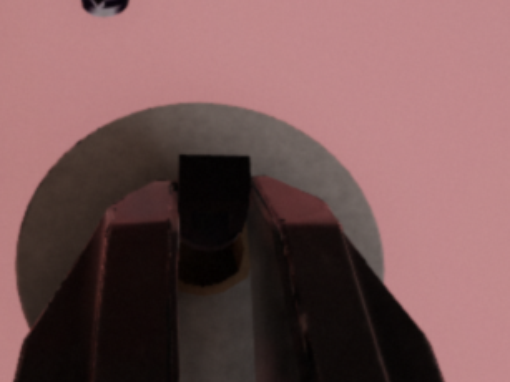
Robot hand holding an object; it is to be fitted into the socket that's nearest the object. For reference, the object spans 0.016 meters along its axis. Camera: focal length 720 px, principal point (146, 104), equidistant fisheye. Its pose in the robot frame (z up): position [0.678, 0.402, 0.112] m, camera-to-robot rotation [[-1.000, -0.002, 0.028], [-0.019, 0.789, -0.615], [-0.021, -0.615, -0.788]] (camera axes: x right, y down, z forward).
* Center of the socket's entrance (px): (202, 248)
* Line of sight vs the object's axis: 21°
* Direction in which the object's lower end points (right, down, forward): [0.02, 0.49, 0.87]
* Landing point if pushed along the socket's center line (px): (205, 236)
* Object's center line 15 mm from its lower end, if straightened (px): (213, 166)

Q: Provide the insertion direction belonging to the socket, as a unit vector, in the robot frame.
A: [0.00, 0.00, -1.00]

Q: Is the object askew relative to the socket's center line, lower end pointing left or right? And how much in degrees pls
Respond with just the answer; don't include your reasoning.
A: Left, 1°

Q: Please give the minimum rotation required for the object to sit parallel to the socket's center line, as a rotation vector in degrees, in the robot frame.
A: [9, 0, 0]

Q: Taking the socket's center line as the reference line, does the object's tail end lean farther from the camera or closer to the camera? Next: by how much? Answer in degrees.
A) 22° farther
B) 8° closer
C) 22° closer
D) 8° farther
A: B

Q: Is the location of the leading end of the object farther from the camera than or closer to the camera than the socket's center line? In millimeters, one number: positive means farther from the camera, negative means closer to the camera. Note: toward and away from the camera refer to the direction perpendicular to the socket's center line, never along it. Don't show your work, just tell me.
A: 2.2
